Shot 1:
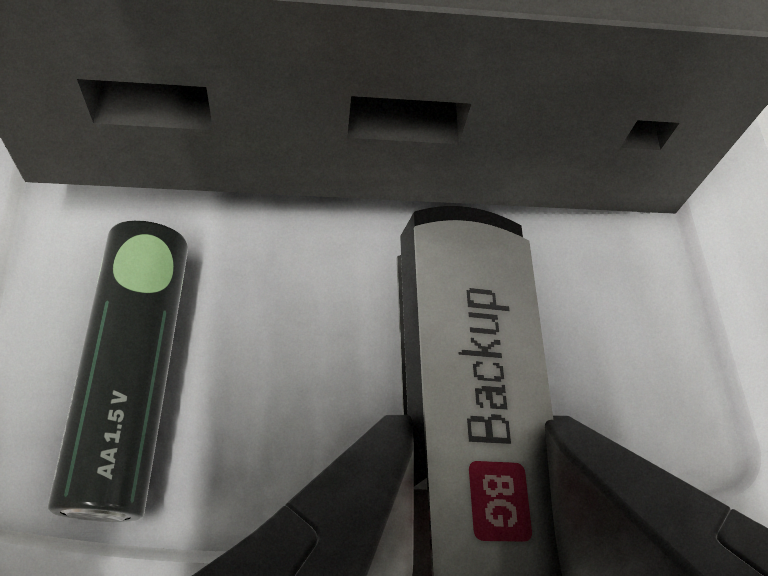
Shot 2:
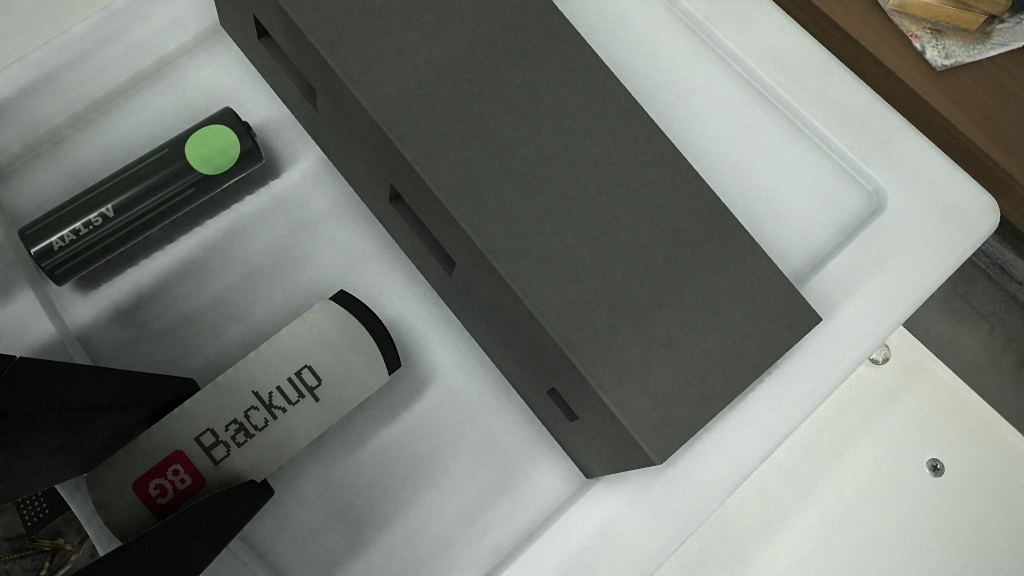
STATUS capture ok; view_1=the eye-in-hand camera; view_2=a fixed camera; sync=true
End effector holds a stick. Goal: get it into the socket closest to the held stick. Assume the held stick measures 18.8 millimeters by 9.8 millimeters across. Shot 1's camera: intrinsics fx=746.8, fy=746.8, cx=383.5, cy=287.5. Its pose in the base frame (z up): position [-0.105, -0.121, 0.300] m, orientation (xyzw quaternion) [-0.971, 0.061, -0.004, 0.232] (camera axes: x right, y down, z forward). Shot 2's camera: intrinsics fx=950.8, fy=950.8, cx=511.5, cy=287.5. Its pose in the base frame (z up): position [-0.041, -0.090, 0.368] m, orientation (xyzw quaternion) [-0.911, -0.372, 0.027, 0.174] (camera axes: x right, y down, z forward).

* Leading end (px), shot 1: (459, 219)
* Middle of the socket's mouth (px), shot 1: (407, 121)
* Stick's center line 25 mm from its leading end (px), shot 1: (472, 364)
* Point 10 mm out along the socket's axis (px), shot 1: (409, 170)
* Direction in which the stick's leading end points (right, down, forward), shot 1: [-0.03, -0.89, 0.46]
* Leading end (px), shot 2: (378, 322)
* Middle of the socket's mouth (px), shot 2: (421, 231)
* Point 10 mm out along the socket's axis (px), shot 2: (379, 262)
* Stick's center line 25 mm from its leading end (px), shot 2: (268, 406)
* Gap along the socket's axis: 16.5 mm
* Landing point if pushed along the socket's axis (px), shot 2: (447, 270)
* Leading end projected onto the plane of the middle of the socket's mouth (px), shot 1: (453, 137)
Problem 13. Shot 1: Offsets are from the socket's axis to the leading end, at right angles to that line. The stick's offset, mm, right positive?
7.6 mm
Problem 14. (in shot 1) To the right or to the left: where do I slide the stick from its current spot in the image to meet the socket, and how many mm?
To the left, 7.6 mm
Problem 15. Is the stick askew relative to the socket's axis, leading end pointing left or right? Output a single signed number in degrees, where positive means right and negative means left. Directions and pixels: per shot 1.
-0.8
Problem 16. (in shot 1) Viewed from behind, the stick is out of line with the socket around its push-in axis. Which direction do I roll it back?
Counterclockwise
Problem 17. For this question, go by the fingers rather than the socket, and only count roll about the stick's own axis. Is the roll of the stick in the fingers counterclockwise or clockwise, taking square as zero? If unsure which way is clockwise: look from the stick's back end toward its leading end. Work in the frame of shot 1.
Clockwise
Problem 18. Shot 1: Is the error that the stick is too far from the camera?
Yes
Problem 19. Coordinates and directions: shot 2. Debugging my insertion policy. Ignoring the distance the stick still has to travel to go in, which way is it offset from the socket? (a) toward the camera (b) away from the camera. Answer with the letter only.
b
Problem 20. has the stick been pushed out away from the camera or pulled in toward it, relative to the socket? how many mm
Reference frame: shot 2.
pushed out away from the camera, 2.1 mm
